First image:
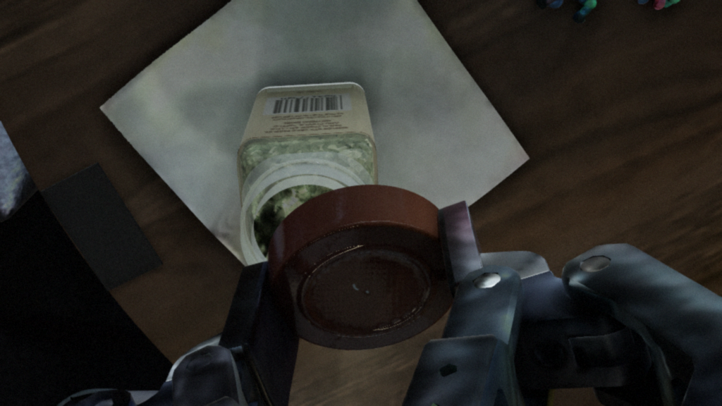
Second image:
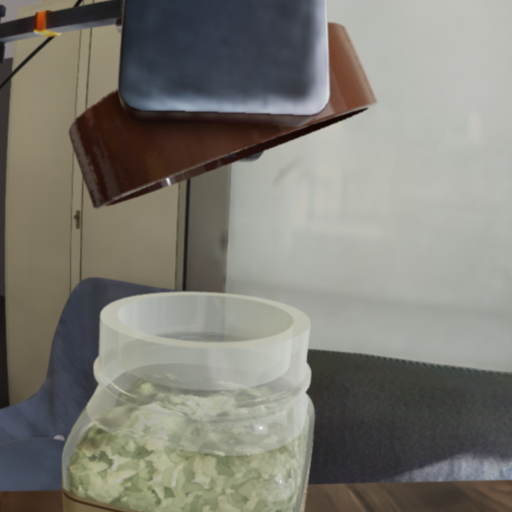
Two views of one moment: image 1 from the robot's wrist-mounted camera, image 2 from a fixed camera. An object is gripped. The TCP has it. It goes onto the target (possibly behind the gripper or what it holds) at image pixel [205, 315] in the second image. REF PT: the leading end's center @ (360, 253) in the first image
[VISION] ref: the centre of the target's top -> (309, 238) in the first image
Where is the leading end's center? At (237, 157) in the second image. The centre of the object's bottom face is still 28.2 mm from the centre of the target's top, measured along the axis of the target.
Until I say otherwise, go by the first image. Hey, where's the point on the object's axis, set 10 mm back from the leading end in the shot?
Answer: (366, 284)
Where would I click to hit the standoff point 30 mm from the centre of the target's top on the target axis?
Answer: (307, 287)
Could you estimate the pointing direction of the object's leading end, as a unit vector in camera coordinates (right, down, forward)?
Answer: [-0.13, -0.68, 0.73]
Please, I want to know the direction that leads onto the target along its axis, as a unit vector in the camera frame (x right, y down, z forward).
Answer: [-0.04, -0.35, 0.94]
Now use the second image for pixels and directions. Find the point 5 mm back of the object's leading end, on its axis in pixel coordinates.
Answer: (225, 126)
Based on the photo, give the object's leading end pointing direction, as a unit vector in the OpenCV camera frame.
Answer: [0.35, 0.94, 0.00]
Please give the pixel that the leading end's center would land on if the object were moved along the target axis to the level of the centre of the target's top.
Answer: (228, 340)
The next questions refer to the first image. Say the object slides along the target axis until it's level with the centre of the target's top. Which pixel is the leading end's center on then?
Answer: (356, 211)
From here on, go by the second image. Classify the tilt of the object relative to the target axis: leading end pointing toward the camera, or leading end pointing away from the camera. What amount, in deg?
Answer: Toward, 1°
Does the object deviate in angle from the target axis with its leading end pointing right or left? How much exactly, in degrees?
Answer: Right, 23°
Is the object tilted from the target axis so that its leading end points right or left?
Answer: Right
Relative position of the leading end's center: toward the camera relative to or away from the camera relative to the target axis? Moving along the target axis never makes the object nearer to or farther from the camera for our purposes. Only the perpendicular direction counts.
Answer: Toward
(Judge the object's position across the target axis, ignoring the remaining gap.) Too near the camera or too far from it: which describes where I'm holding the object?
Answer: Too near the camera.
